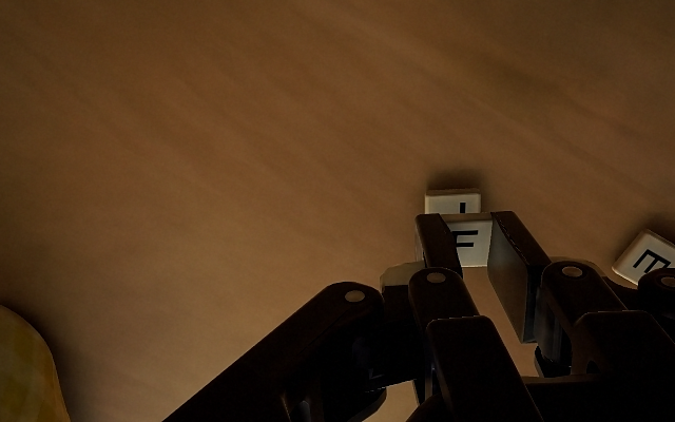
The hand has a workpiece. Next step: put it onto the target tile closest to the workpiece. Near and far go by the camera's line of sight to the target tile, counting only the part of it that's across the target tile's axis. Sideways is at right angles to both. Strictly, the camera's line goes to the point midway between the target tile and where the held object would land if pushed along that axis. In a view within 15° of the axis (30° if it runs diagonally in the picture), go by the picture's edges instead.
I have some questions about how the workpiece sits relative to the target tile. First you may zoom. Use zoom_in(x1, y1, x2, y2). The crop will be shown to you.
zoom_in(380, 140, 550, 310)
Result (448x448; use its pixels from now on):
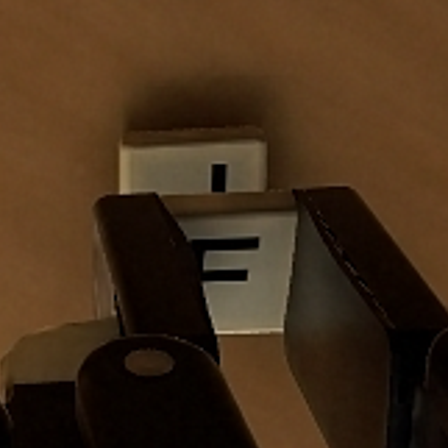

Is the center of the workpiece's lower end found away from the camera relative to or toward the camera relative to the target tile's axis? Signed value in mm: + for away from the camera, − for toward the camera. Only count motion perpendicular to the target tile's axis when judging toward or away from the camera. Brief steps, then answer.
Leading end at [215, 253], target tile at [194, 205]
Gap along the axis ≈ 24.1 mm
Pushed straight on, it lands at [179, 175]
Its miss has a component of 33.2 px toward the camera
Scale that way ≈ 7.05 px/mm
Offset = 33.2 / 7.05 = 4.7 mm
Answer: -4.7

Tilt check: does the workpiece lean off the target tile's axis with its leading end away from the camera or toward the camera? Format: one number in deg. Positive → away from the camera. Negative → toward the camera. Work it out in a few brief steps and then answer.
If it were straight, the workpiece would be seen about 27° from end-on
It's seen about 42° from end-on
Its back end leans 42 - 27 = 15° away from the camera, so its leading end points toward the camera
Answer: -15

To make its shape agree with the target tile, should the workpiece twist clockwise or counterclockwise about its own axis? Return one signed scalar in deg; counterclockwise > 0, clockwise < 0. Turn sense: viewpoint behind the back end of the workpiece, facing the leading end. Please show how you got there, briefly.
Across its leading end, its midline runs from [132, 256] to [297, 250]
Matched to the target tile, that would run from [132, 257] to [297, 249]
So it's rolled about 1° clockwise
Answer: 1
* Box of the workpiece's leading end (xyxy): [128, 184, 307, 317]
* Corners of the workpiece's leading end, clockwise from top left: [137, 191], [307, 184], [287, 311], [128, 317]
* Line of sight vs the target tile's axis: 25°
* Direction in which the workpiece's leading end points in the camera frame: [-0.01, -0.61, 0.80]
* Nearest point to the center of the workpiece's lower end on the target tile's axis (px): [231, 286]
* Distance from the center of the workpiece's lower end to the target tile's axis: 4.7 mm
